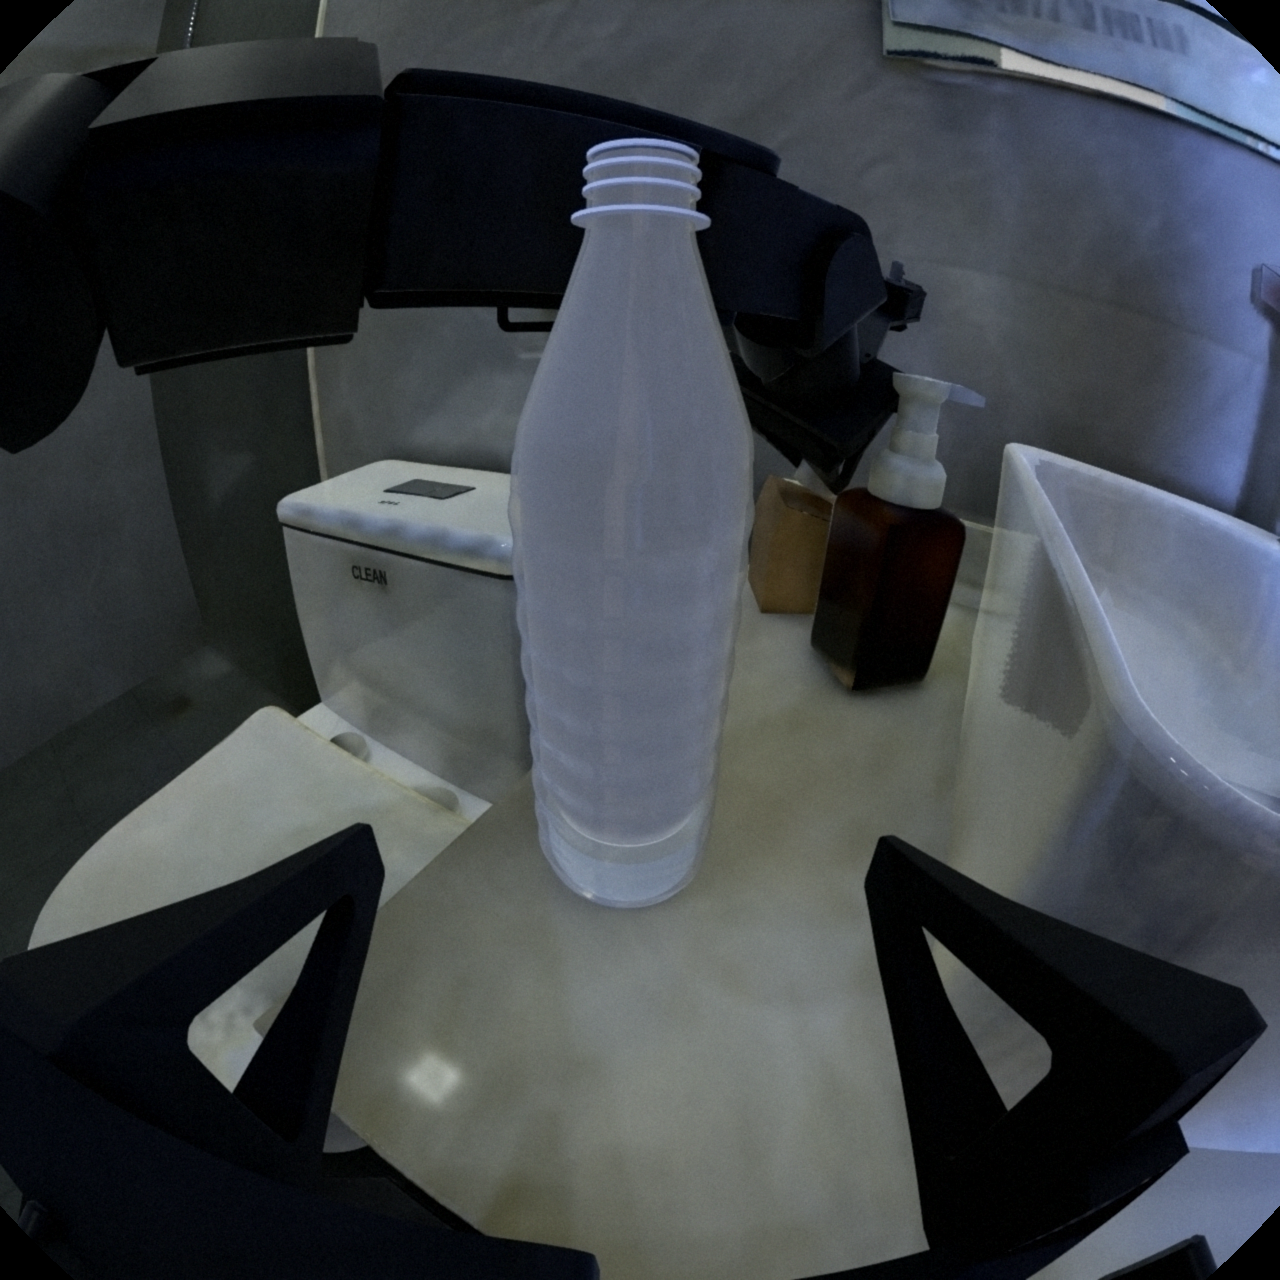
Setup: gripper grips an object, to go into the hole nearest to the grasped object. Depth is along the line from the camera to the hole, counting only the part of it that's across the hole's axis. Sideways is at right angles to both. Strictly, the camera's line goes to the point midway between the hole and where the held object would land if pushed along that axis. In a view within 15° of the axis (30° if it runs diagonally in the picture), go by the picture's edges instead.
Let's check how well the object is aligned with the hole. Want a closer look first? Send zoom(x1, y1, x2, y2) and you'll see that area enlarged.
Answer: zoom(750, 440, 880, 570)
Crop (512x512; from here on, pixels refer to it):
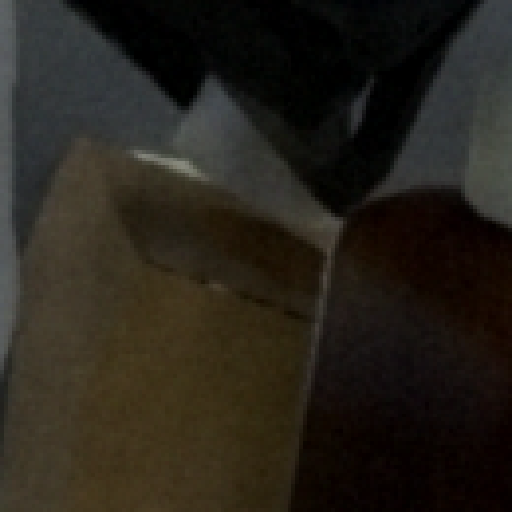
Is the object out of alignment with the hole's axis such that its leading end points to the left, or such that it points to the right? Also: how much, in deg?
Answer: Left, 3°
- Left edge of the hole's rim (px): (195, 211)
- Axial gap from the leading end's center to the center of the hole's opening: 6.4 mm
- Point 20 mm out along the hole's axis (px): (331, 155)
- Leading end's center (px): (247, 185)
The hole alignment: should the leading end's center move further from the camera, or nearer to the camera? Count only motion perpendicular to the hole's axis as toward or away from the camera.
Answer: Nearer
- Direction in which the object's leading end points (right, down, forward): [-0.37, 0.77, 0.52]
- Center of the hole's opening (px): (283, 255)
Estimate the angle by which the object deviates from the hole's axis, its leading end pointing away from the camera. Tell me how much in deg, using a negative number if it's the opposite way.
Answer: -4
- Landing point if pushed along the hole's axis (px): (232, 216)
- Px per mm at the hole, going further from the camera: 1.5
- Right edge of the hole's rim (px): (371, 300)
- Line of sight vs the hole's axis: 75°
